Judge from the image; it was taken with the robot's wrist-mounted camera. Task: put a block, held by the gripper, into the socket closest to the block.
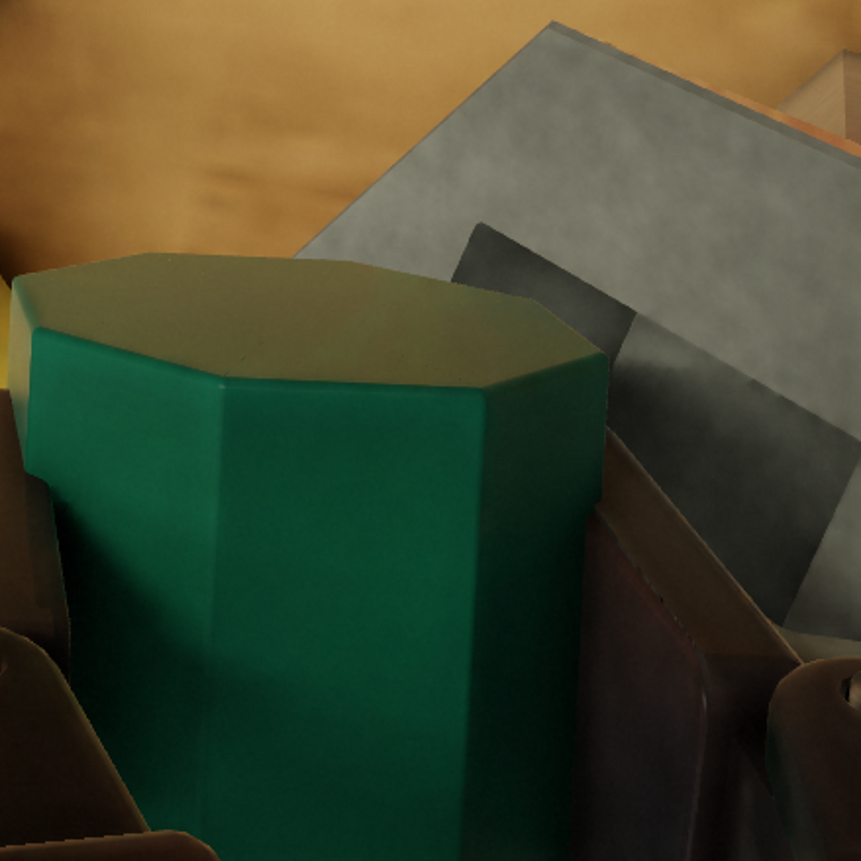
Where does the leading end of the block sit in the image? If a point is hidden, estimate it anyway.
[428, 536]
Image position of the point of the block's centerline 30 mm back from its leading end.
[175, 628]
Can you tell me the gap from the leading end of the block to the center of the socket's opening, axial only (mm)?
12.7 mm
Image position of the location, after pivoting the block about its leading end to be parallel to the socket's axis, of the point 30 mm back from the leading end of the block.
[117, 465]
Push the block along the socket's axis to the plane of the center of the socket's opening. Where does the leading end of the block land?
[544, 562]
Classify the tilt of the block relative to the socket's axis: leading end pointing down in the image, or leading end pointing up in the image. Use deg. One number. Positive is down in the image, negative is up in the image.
-18
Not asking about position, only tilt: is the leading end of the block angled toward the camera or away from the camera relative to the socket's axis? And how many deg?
away, 12°
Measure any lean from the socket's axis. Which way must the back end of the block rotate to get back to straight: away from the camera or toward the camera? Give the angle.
Away from the camera, 12°
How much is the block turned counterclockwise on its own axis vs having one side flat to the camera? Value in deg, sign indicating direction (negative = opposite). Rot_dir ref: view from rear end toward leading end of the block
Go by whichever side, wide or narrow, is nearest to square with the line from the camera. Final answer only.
-31
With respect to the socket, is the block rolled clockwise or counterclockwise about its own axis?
counterclockwise
